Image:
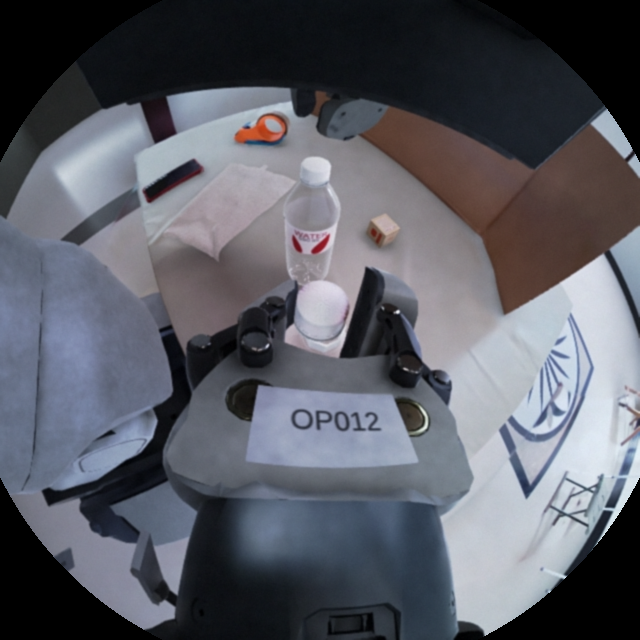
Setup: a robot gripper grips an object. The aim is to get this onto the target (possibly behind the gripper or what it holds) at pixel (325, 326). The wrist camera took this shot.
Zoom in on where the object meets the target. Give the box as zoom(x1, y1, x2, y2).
zoom(270, 280, 370, 380)
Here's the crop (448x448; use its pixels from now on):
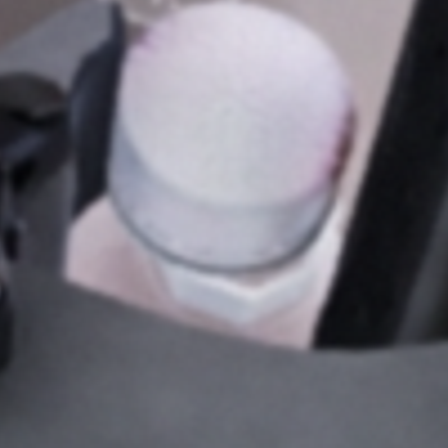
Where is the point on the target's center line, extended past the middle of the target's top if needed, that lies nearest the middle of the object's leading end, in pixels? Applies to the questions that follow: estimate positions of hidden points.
(251,198)
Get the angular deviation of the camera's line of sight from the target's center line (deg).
20°
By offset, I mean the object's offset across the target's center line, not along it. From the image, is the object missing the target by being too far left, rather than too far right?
Yes
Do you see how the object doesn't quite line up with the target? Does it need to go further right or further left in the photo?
It needs to go further right.
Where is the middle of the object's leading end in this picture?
(221,169)
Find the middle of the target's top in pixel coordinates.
(248,206)
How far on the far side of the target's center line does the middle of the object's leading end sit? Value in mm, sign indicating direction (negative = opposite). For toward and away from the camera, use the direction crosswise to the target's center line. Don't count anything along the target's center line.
2.6
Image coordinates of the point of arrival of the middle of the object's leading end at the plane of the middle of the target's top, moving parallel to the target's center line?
(219,178)
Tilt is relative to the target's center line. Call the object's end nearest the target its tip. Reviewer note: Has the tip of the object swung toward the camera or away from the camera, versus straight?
The tip has swung 8° toward the camera.
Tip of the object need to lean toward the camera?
No
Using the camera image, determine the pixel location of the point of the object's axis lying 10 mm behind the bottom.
(231,134)
